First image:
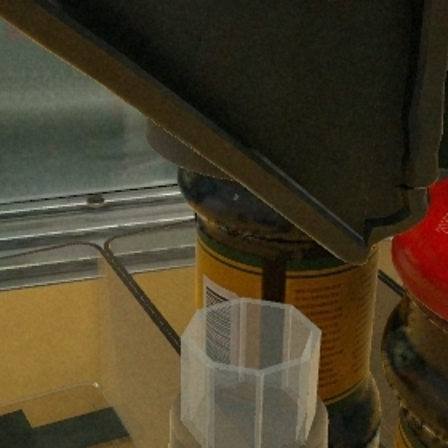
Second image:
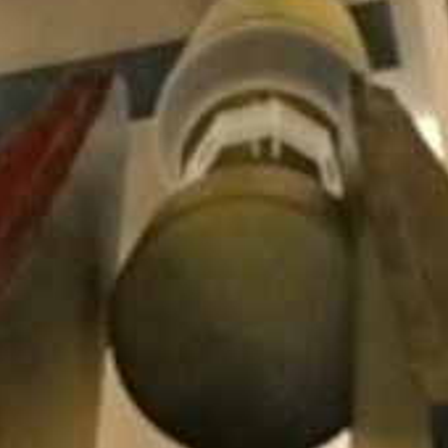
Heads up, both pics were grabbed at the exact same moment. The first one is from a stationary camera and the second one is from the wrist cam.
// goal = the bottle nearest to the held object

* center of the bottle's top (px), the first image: [251, 334]
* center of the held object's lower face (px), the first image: [245, 142]
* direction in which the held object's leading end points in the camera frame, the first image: [-0.09, 0.89, 0.45]
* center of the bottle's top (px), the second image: [262, 202]
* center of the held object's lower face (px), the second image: [255, 288]
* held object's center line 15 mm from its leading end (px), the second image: [250, 325]
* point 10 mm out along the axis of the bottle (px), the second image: [260, 222]
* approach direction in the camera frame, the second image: [-0.05, -0.04, 1.00]
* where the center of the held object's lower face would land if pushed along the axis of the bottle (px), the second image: [262, 214]
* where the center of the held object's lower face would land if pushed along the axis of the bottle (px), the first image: [241, 335]
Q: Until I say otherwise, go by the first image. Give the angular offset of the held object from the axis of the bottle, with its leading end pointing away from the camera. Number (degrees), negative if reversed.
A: -1
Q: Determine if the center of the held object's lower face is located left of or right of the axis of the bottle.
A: left
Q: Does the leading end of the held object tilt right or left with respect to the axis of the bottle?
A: left
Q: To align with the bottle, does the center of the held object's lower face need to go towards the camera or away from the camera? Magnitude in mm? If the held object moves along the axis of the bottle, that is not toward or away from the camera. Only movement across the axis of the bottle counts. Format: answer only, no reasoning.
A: away, 0.6 mm
